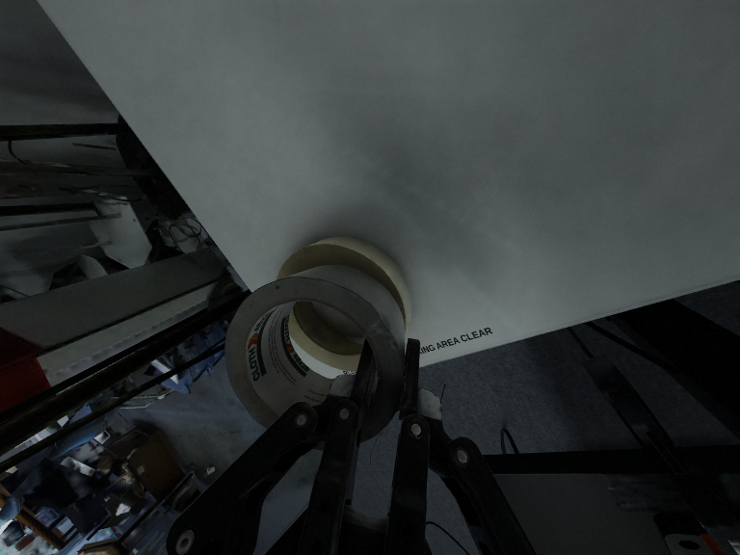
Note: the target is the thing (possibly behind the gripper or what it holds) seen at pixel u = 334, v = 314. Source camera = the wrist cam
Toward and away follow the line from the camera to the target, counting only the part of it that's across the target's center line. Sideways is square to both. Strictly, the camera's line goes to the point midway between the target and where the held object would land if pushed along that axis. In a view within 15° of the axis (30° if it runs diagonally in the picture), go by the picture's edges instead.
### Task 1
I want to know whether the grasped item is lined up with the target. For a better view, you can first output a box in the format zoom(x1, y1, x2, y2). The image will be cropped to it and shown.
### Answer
zoom(260, 200, 500, 440)
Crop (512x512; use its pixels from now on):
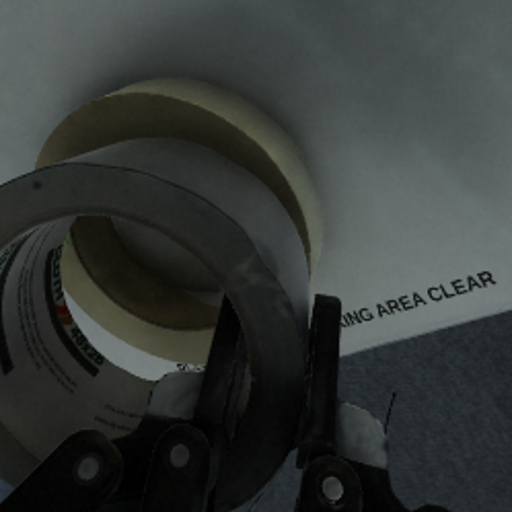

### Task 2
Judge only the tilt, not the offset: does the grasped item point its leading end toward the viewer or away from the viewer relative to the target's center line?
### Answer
away

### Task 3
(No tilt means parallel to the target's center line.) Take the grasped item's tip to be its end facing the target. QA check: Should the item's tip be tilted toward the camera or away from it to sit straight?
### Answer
The tip should be tilted 15° toward the camera.

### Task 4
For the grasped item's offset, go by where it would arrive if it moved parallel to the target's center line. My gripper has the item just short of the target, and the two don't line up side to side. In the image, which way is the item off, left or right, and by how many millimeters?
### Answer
Right, 10 mm

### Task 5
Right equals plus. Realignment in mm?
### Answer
-10 mm

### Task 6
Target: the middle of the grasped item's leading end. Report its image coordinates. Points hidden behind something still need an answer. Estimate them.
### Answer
(162, 282)

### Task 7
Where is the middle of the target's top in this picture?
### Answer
(159, 243)

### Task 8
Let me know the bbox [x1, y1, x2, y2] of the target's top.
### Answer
[29, 93, 311, 367]

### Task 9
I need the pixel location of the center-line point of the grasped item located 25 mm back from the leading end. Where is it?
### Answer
(136, 315)

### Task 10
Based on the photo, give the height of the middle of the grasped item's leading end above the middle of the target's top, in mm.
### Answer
16 mm

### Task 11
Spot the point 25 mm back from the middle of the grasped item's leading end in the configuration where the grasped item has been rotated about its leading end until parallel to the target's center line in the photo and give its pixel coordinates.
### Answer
(126, 328)

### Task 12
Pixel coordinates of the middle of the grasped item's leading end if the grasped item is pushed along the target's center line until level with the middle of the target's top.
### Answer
(180, 257)
